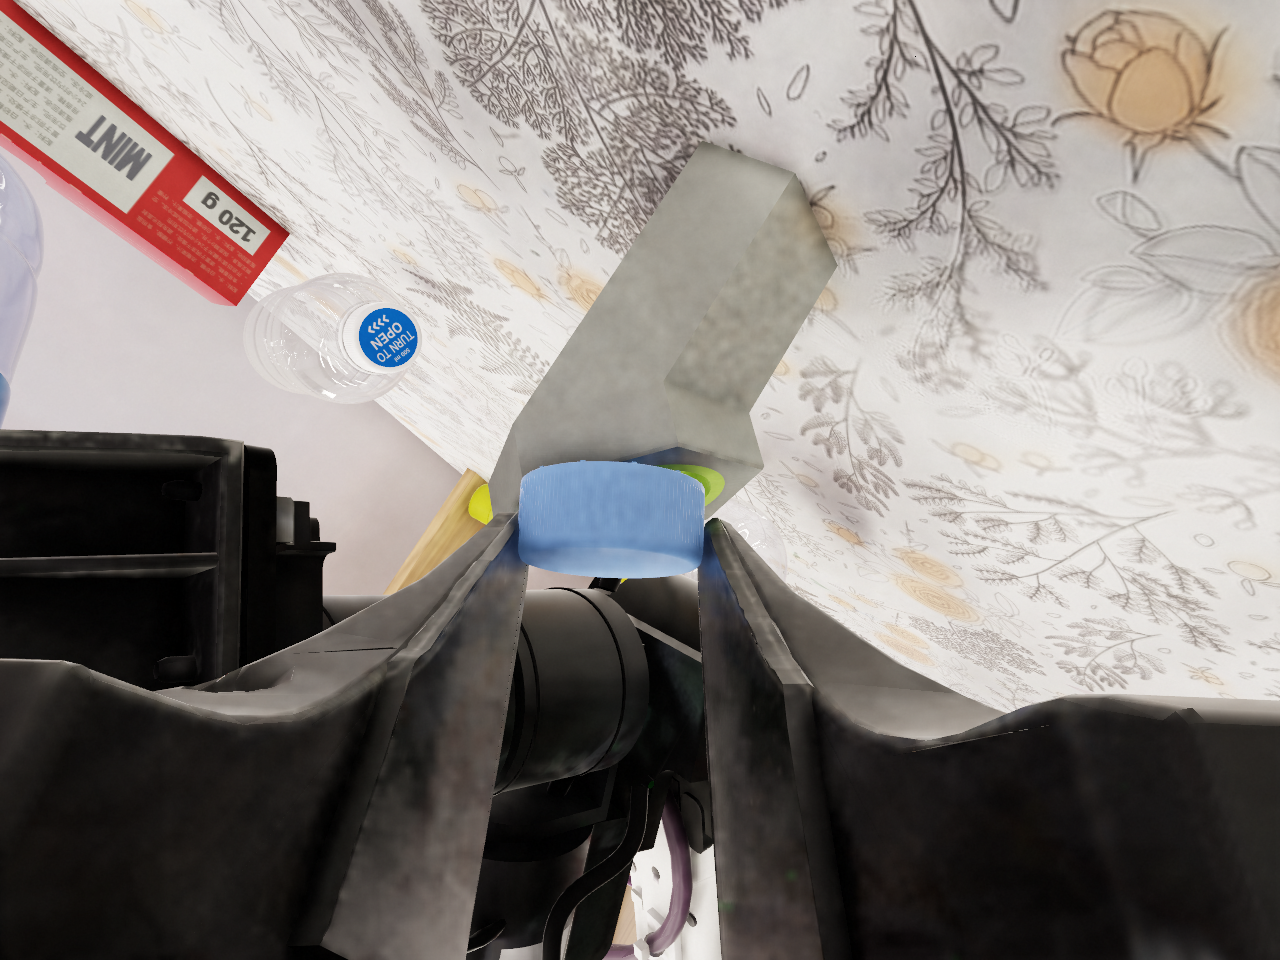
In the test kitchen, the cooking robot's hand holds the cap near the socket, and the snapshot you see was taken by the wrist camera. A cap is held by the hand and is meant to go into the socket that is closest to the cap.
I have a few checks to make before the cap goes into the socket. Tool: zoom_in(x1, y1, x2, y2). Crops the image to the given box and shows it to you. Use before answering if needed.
zoom_in(430, 210, 860, 640)
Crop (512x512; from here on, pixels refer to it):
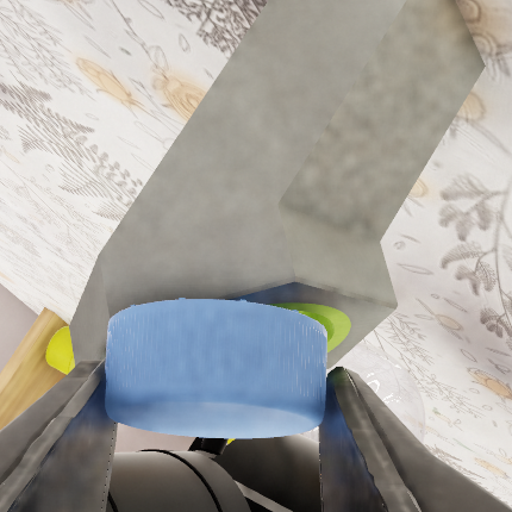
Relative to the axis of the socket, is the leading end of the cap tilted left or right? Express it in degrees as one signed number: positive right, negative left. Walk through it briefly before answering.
Leading end at [218, 329]
10 mm back along its center line: [214, 395]
If it were straight, that would be at [231, 392]
The difference has a component of 16.9 px left
At about 6.85 px/mm, that's 16.9 / 6.85 = 2.5 mm
Its tail end leans asin(2.5 / 10) = 14° that way, so its leading end points right
Answer: 14
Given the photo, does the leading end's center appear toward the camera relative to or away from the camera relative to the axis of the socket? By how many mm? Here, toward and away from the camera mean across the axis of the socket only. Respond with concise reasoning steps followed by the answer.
Leading end at [218, 329], socket at [236, 351]
Gap along the axis ≈ 4.2 mm
Pushed straight in, it lands at [212, 304]
Its miss has a component of 51.0 px toward the camera
Scale that way ≈ 2.09 px/mm
Offset = 51.0 / 2.09 = 24.4 mm
Answer: Toward, 24.4 mm
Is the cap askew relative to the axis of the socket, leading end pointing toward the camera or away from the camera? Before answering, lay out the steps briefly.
If it were straight, the cap would be seen about 70° from end-on
It's seen about 75° from end-on
Its tail end leans 75 - 70 = 5° away from the camera, so its leading end points toward the camera
Answer: Toward
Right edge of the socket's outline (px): [334, 330]
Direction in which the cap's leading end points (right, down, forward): [0.04, -0.96, 0.28]
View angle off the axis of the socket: 72°
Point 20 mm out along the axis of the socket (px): [260, 462]
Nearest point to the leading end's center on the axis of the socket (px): [241, 373]
